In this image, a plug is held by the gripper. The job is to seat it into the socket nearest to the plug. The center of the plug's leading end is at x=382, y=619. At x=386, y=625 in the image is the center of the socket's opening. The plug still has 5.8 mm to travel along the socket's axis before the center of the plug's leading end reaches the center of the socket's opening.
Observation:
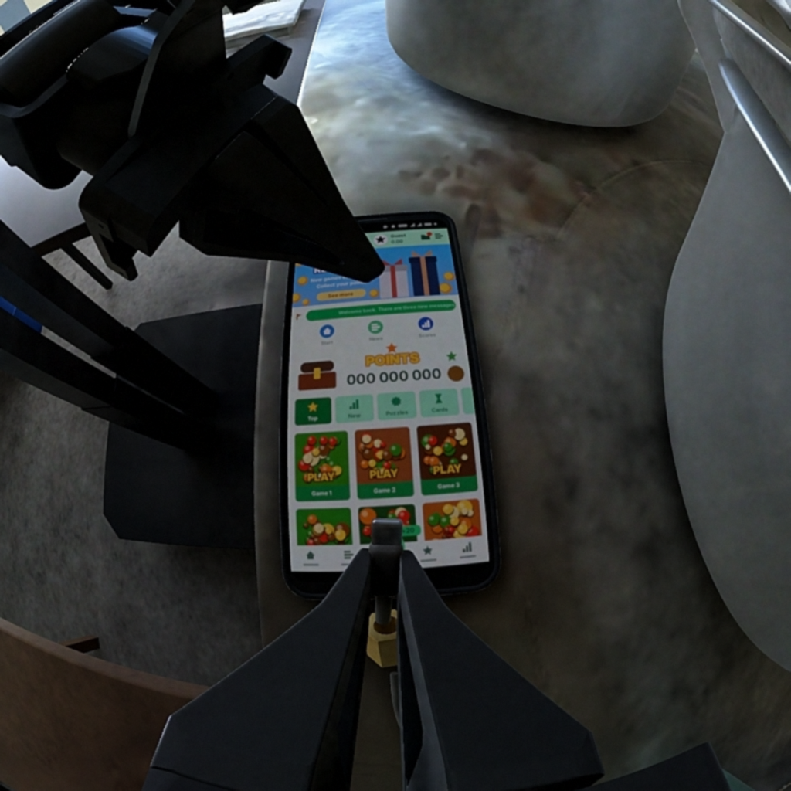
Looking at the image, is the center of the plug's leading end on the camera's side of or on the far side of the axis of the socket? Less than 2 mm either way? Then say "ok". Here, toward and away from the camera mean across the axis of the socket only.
camera's side
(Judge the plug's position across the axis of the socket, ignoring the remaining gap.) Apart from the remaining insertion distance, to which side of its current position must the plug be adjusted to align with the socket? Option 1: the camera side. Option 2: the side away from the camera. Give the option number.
2
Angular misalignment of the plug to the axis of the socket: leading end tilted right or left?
left
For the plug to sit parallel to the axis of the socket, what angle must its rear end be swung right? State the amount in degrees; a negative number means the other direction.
-7
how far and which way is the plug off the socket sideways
0.9 mm left
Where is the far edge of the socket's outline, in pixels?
x=385, y=615
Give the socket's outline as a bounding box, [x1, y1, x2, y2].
[373, 615, 400, 634]
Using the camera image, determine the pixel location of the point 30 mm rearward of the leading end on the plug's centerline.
x=386, y=541
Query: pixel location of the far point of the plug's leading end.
x=382, y=613
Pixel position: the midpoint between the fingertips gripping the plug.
x=385, y=564
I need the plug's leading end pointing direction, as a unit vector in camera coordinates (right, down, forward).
[-0.05, 0.97, 0.24]
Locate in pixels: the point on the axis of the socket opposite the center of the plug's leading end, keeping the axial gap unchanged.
x=385, y=612
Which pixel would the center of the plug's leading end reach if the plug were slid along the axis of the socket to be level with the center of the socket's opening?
x=384, y=631
